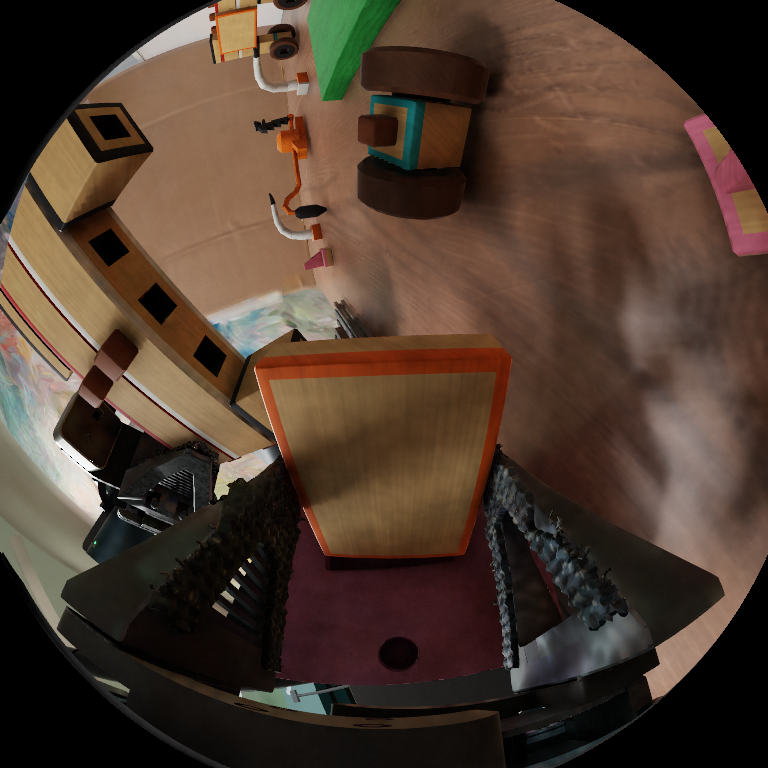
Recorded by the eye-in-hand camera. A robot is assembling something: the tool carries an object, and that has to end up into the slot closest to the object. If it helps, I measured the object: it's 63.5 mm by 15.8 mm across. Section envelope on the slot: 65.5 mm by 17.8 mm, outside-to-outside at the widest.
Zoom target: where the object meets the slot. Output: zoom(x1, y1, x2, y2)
zoom(180, 280, 580, 680)
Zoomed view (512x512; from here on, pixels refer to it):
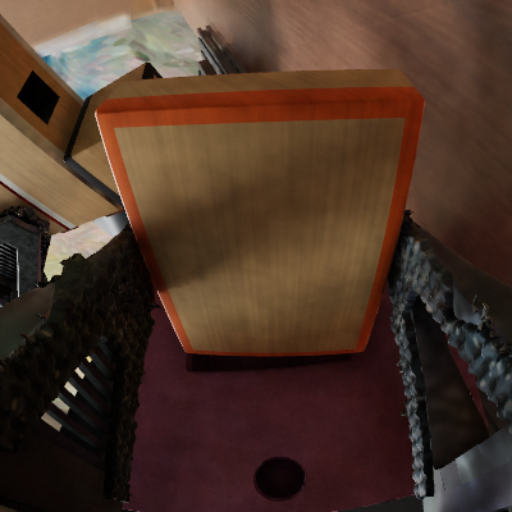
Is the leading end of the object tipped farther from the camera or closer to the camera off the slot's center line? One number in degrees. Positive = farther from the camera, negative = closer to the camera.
-11
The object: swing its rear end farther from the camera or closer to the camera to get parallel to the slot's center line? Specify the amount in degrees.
11° closer
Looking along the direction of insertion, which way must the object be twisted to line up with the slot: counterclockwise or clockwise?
counterclockwise
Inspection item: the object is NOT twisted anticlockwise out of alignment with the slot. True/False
True
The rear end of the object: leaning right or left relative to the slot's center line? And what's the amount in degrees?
2° right
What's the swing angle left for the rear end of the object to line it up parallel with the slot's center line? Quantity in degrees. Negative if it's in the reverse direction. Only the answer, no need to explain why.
+2
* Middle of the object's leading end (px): [274, 338]
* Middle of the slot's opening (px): [269, 347]
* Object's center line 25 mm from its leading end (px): [271, 301]
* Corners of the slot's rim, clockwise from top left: [187, 331], [348, 317], [356, 358], [185, 371]
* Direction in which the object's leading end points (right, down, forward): [0.06, 0.87, 0.49]
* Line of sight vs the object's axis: 29°
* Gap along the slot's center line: 12.3 mm
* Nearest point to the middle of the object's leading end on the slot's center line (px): [267, 338]
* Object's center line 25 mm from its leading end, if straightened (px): [270, 314]
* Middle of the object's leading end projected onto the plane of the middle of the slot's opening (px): [275, 347]
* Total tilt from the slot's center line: 11°
